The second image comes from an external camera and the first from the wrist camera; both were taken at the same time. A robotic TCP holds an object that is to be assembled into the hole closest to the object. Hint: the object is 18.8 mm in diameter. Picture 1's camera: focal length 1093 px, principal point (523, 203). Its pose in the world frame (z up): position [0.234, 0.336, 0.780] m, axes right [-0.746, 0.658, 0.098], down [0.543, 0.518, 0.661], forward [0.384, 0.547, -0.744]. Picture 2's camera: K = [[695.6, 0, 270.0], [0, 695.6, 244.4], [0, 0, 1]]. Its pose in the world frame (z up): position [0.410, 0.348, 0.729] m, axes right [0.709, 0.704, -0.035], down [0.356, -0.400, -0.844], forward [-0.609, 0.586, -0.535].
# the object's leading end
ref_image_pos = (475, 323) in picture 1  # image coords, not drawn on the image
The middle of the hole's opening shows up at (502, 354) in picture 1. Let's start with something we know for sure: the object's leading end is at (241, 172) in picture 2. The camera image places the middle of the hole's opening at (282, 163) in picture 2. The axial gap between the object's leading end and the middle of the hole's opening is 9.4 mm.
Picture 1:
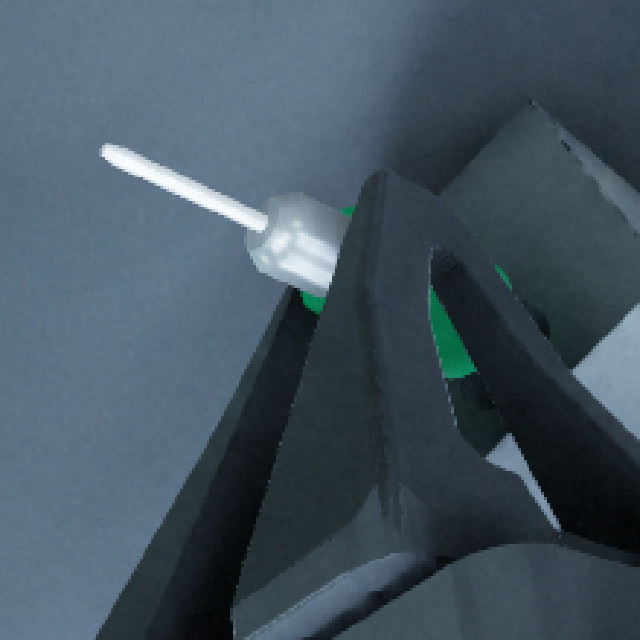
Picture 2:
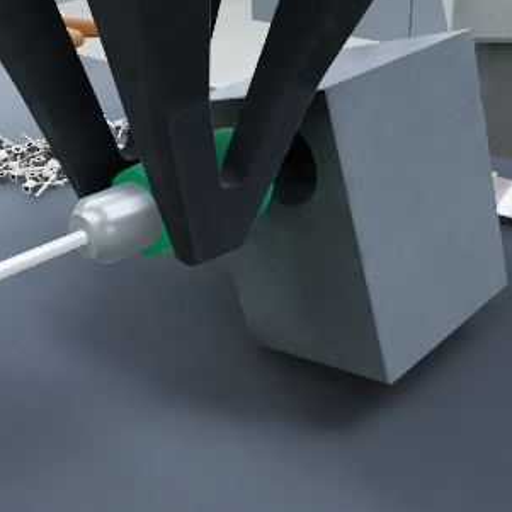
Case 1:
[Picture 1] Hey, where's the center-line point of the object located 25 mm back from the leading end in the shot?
(346, 262)
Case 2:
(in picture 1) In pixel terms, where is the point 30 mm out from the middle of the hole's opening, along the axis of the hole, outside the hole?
(365, 263)
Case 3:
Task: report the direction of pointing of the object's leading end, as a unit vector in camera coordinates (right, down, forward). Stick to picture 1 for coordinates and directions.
[0.71, 0.41, 0.58]
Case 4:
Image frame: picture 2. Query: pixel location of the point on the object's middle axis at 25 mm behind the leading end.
(147, 210)
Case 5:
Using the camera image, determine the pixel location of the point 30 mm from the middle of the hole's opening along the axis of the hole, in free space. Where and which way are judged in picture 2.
(169, 217)
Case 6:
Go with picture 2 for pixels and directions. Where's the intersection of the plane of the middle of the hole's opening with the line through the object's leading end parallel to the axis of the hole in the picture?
(273, 157)
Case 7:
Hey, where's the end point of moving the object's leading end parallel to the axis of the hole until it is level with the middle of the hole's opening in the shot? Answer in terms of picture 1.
(514, 349)
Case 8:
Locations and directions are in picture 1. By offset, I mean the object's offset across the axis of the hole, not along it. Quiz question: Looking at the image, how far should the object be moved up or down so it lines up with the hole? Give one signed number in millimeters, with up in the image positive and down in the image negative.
-2 mm
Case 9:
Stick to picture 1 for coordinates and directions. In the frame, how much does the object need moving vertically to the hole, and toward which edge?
2 mm, toward the bottom edge
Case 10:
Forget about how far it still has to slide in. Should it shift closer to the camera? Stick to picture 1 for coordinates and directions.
No
